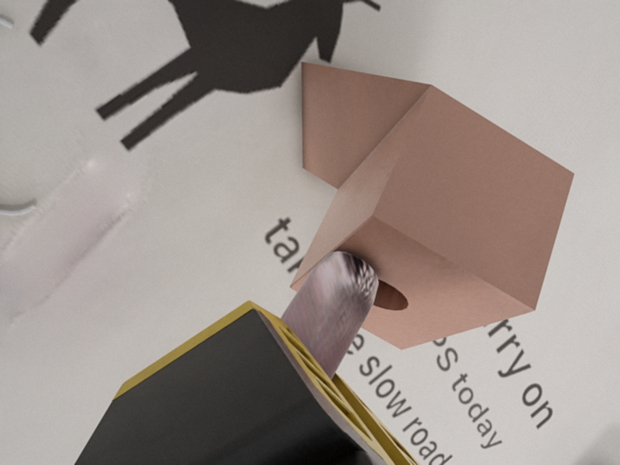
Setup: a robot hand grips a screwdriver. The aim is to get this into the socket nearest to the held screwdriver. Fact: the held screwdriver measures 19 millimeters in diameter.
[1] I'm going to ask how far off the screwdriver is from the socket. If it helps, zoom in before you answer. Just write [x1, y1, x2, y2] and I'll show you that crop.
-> [220, 160, 460, 400]
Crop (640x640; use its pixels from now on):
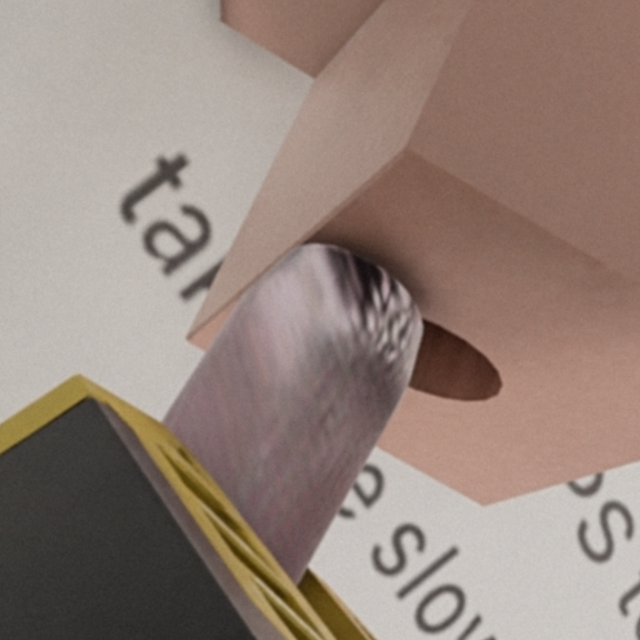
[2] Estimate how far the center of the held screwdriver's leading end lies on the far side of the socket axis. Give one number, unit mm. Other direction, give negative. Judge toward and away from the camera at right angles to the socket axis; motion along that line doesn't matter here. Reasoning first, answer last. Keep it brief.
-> Leading end at (359, 283), socket at (413, 353)
Gap along the axis ≈ 0.1 mm
Pushed straight in, it lands at (360, 282)
Its miss has a component of 43.3 px towards the camera
Scale that way ≈ 3.59 px/mm
Offset = 43.3 / 3.59 = 12.1 mm
=> -12.1
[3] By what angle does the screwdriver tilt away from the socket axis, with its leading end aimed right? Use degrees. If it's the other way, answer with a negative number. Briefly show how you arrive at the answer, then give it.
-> Leading end at (359, 283)
20 mm back along its center line: (266, 438)
If it were straight, that would be at (283, 453)
The difference has a component of 20.7 px left
At about 10.21 px/mm, that's 20.7 / 10.21 = 2.0 mm
Its tail end leans asin(2.0 / 20) = 6° that way, so its leading end points right
=> 6
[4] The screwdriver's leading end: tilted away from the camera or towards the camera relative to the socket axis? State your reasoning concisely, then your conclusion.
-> If it were straight, the screwdriver would be seen about 67° from end-on
It's seen about 62° from end-on
Its tail end leans 67 - 62 = 5° towards the camera, so its leading end points away from the camera
=> Away
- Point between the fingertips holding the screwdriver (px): (180, 529)
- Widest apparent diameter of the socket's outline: 188 px
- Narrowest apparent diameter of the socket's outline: 69 px
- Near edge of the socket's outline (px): (430, 320)
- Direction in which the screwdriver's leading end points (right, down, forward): [0.49, -0.73, 0.47]
